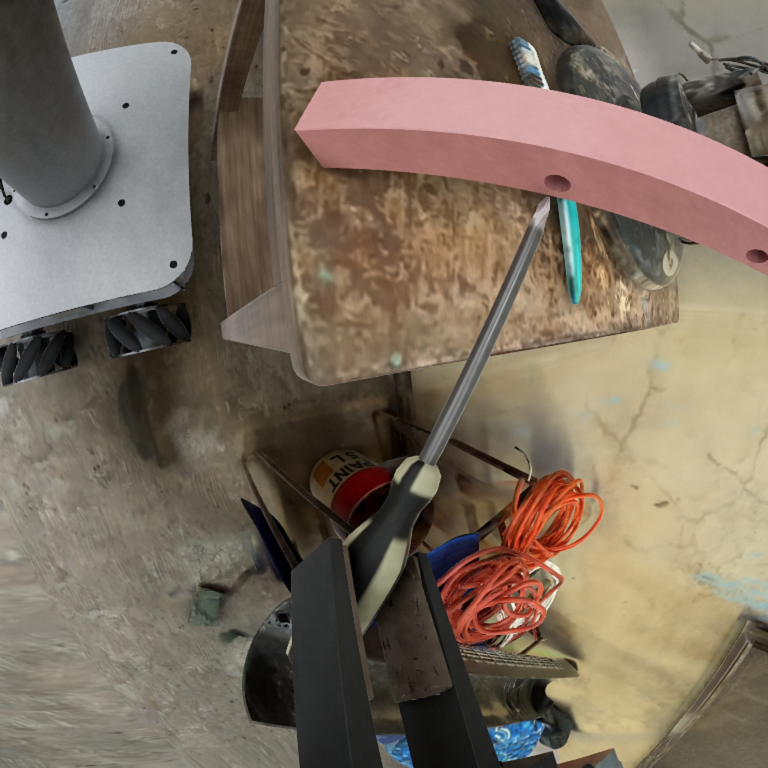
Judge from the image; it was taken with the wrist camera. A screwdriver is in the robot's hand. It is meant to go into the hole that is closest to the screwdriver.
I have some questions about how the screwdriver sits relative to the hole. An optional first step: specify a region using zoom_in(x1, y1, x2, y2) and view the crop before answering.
zoom_in(490, 130, 620, 260)
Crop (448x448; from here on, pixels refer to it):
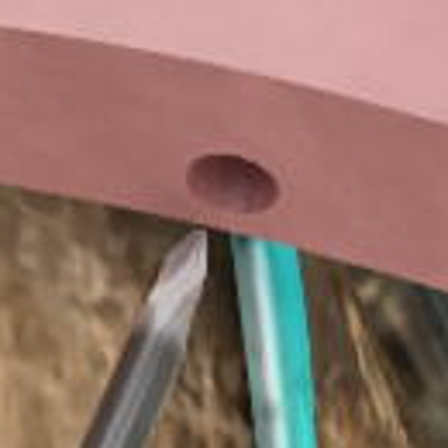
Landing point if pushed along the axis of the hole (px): [206, 199]
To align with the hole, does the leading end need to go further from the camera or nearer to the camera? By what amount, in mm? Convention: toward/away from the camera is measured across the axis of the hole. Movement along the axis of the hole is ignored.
Nearer, 3.3 mm
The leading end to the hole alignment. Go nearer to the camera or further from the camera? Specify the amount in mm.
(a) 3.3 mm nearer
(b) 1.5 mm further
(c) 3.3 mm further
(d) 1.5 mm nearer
a
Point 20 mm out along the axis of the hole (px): [203, 360]
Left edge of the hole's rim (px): [185, 173]
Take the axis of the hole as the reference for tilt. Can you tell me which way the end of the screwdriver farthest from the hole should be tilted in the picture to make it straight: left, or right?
Right
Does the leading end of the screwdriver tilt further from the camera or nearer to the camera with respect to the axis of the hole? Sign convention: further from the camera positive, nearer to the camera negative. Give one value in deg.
0
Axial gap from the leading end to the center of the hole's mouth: 4.1 mm
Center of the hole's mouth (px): [232, 184]
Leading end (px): [201, 232]
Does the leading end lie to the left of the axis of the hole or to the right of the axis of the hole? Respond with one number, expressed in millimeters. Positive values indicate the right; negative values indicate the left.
-2.2
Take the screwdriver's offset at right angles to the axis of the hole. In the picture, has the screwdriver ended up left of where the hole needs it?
Yes
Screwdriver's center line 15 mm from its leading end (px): [151, 355]
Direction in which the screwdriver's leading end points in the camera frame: [0.44, -0.90, -0.04]
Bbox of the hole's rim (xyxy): [185, 154, 278, 212]
